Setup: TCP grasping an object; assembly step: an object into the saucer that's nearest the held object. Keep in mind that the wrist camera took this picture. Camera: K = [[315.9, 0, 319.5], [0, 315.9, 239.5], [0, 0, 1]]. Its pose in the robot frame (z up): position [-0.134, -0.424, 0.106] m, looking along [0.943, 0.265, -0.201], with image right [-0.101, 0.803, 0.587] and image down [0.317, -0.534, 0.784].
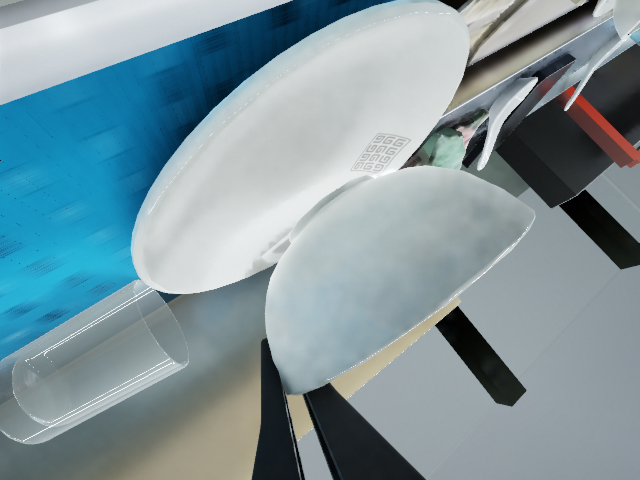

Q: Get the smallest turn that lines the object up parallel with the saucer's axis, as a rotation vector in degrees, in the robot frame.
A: [0, -1, 0]
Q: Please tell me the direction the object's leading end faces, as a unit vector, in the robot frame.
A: [-0.01, 0.00, -1.00]
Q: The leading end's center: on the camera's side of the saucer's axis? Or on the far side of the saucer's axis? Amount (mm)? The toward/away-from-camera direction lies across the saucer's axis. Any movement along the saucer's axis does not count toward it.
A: Camera's side, 1 mm
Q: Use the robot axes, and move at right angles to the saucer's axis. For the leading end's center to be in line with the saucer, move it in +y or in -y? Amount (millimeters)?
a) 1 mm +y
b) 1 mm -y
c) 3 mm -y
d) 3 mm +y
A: a
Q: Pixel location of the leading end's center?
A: [330, 210]
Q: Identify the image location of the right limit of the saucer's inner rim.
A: [455, 83]
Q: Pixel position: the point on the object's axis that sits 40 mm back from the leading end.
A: [387, 283]
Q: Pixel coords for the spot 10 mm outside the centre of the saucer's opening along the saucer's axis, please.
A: [331, 208]
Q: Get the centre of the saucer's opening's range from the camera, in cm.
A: 14.5 cm
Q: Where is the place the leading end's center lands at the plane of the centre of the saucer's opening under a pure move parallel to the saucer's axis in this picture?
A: [316, 191]
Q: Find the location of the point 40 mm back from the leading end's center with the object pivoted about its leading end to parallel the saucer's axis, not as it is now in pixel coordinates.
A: [387, 283]
